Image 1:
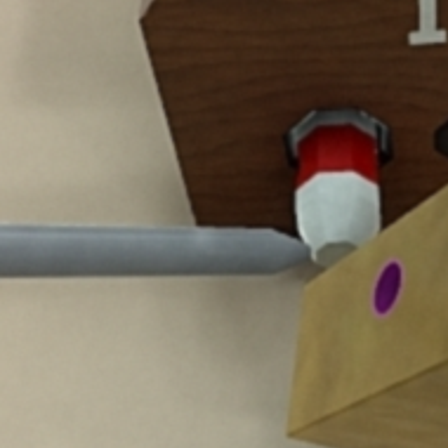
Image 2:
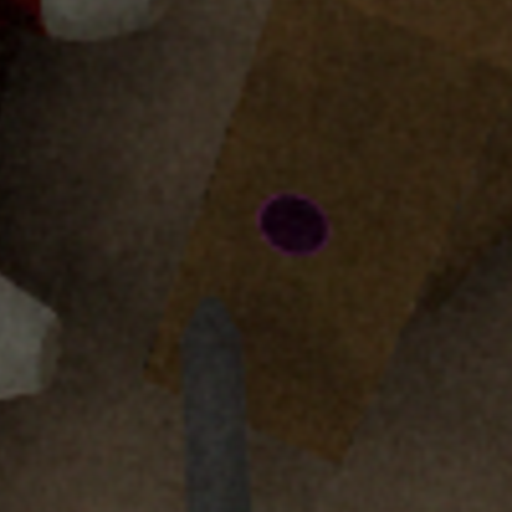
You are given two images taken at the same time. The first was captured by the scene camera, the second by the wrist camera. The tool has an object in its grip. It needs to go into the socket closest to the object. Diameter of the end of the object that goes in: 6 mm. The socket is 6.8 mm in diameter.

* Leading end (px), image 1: (308, 252)
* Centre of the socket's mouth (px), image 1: (387, 288)
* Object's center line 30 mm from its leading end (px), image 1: (89, 251)
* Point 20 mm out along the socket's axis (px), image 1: (243, 244)
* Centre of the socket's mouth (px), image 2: (293, 225)
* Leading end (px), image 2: (209, 304)
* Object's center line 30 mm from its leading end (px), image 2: (218, 506)
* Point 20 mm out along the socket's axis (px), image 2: (232, 347)
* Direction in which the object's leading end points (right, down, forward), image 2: [0.03, -0.74, 0.67]
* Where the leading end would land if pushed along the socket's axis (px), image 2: (237, 251)
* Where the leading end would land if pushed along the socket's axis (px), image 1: (368, 271)

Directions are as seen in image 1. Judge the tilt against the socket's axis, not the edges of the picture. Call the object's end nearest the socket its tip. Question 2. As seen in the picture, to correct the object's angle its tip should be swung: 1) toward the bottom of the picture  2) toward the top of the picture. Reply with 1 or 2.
1

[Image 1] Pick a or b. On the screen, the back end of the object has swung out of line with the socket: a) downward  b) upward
a

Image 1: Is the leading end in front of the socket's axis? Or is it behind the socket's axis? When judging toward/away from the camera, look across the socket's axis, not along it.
Behind

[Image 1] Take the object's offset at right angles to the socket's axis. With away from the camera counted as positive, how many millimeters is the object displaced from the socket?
7.2 mm

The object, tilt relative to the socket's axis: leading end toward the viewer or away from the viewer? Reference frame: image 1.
Away

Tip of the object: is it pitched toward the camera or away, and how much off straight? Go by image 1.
Away, 14°
